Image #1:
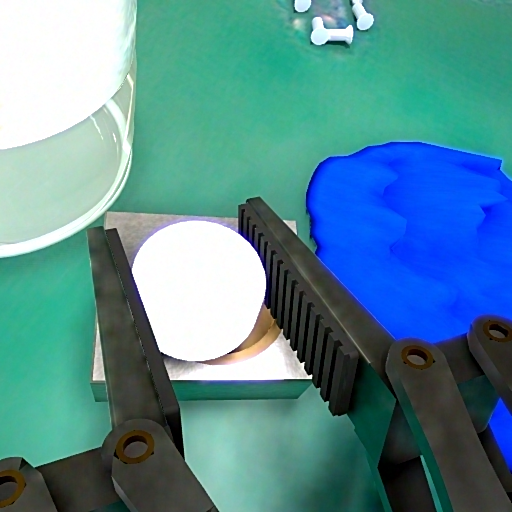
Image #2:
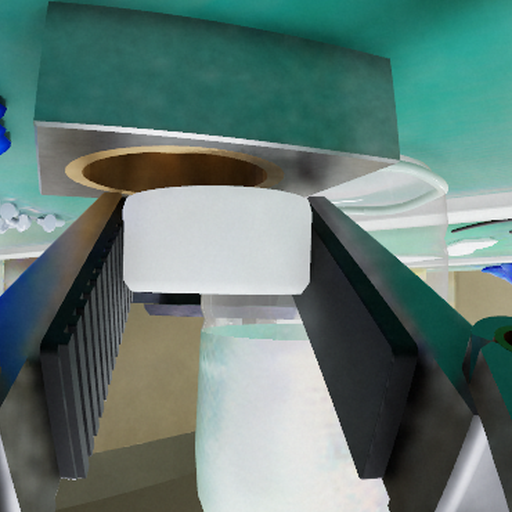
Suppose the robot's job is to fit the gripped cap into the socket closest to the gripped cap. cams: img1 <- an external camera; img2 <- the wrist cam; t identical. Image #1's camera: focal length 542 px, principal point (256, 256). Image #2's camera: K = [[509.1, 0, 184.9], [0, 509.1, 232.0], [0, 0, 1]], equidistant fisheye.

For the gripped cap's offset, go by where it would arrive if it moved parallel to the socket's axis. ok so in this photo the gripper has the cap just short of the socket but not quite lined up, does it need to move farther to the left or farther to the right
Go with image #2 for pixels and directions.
farther to the left
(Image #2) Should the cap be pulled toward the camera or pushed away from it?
pushed
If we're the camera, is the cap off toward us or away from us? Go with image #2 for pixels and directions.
toward us
